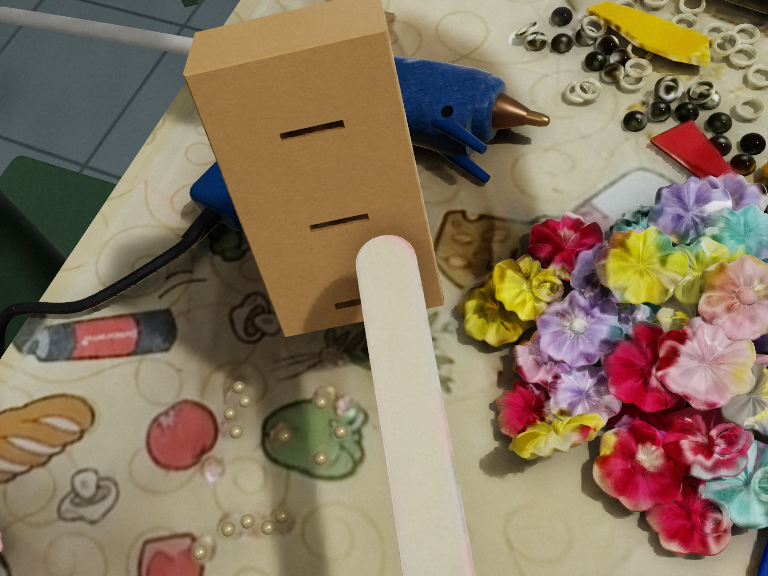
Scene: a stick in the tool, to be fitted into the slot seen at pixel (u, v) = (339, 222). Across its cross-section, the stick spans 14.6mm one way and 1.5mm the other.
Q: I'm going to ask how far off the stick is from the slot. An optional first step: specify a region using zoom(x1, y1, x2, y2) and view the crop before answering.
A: zoom(230, 150, 510, 430)
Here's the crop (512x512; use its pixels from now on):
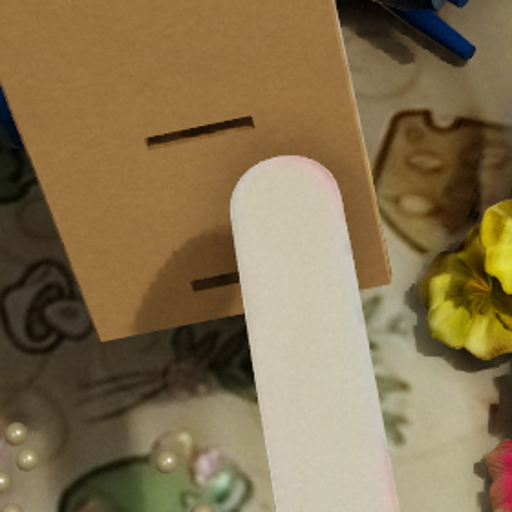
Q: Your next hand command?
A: Swing the stick's tail end 4° to the left and 26° toward the viewer, pivoting on its leading end. Shift the stick 10.2 mm to the left and 2.4 mm away from the viewer. Then slide it straight in.
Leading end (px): (277, 158)
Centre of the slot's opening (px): (199, 133)
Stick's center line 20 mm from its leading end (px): (300, 296)
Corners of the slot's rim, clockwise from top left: (143, 138), (251, 115), (255, 128), (147, 150)
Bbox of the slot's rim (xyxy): [143, 115, 255, 150]
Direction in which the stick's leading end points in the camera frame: [-0.15, -0.89, 0.43]
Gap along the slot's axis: 10.8 mm
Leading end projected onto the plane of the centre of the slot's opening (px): (272, 112)
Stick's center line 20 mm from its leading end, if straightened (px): (288, 253)
